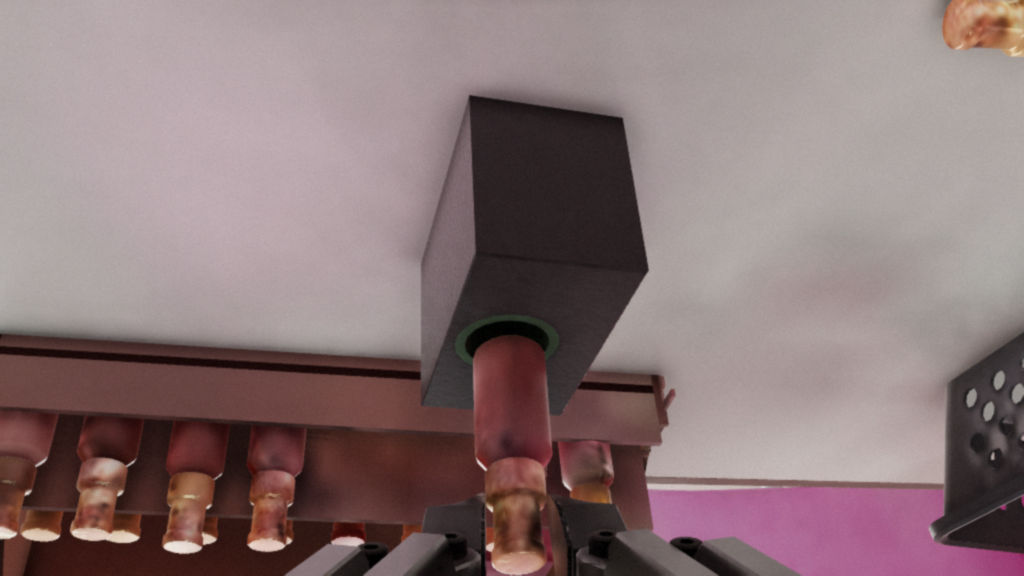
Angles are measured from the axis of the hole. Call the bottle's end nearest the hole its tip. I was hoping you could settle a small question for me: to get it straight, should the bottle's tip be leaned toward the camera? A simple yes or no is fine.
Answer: Yes
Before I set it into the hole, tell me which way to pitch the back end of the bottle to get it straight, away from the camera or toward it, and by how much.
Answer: Away from the camera by 3°
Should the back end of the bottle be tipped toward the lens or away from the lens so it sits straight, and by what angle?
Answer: Away from the lens, 3°
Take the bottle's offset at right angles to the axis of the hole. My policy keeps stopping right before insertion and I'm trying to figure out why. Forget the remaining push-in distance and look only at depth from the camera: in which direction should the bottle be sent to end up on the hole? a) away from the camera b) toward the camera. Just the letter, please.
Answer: b
